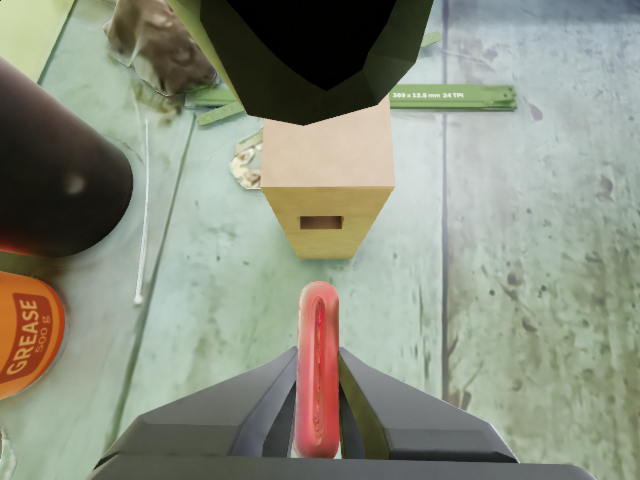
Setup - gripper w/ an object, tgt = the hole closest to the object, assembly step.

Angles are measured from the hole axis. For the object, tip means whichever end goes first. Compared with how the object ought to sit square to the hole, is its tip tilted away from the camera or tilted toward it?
Away from the camera

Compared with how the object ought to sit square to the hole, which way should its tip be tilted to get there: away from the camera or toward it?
Toward it

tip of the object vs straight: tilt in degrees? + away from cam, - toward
+6°
